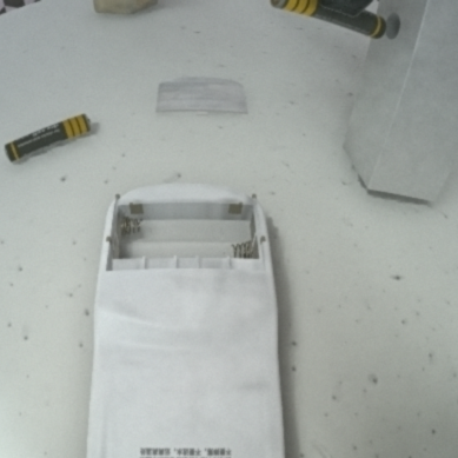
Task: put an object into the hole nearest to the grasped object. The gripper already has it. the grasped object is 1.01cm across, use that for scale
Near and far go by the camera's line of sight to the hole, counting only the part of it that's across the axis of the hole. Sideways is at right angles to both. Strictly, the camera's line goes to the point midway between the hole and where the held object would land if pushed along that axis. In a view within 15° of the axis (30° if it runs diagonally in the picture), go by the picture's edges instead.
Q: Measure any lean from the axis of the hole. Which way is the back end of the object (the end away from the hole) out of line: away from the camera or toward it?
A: Toward it
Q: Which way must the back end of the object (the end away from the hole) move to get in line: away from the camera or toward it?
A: Away from the camera
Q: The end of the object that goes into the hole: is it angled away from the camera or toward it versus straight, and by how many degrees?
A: Away from the camera, 14°
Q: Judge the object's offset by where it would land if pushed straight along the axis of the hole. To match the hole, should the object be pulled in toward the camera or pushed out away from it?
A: Pushed out
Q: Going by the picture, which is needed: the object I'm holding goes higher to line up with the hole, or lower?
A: higher
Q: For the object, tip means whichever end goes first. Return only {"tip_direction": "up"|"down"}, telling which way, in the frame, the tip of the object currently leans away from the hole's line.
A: {"tip_direction": "down"}
